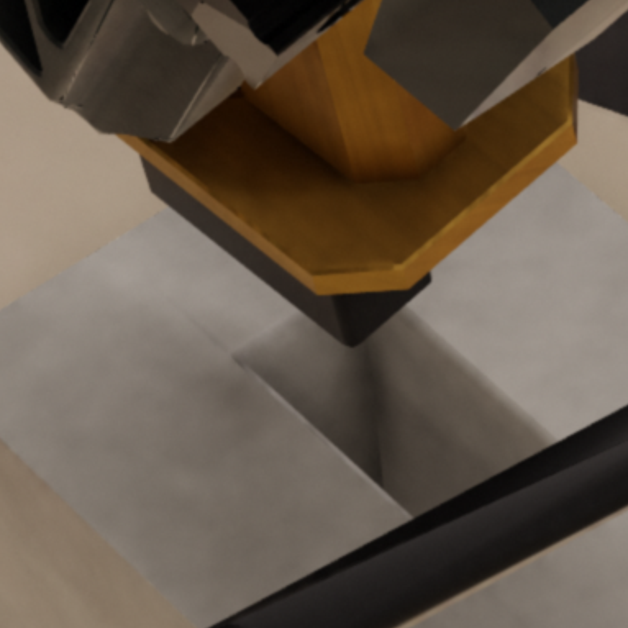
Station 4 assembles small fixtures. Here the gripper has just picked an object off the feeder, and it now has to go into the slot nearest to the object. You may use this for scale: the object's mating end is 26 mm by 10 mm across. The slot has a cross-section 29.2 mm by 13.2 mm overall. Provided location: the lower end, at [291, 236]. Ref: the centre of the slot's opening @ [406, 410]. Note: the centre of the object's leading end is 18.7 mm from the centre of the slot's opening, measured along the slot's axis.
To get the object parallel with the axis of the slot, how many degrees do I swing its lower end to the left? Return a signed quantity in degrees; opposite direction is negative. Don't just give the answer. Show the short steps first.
Lower end at [291, 236]
10 mm back along its center line: [271, 166]
If it were straight, that would be at [282, 153]
The difference has a component of 12.2 px to the left
At about 12.21 px/mm, that's 12.2 / 12.21 = 1.0 mm
Its top leans asin(1.0 / 10) = 6° that way, so its lower end points to the right
Answer: 6
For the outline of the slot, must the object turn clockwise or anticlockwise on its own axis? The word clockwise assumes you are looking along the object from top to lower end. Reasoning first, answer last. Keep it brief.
Across its lower end, its midline runs from [248, 274] to [335, 199]
Matched to the slot, that would run from [245, 272] to [338, 201]
So it's rolled about 4° anticlockwise
Answer: clockwise
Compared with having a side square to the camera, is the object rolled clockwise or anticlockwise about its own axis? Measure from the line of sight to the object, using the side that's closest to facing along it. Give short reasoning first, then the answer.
Across its lower end, its midline runs from [248, 274] to [335, 199]
Square to the camera, that would run from [234, 253] to [349, 220]
So it's rolled about 30° anticlockwise
Answer: anticlockwise
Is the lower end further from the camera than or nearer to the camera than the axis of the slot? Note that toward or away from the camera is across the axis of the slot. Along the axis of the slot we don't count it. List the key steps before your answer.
Lower end at [291, 236], slot at [406, 410]
Gap along the axis ≈ 18.7 mm
Pushed straight in, it lands at [309, 386]
Its miss has a component of 34.3 px further from the camera
Scale that way ≈ 8.73 px/mm
Offset = 34.3 / 8.73 = 3.9 mm
Answer: further
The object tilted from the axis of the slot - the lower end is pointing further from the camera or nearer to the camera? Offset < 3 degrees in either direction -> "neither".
further
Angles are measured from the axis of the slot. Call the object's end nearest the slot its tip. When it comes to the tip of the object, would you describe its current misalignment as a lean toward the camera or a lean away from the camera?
Away
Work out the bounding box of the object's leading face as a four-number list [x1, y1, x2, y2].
[145, 118, 441, 358]
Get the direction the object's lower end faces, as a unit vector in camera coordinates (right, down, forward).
[0.21, 0.54, 0.82]
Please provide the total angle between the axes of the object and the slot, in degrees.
9
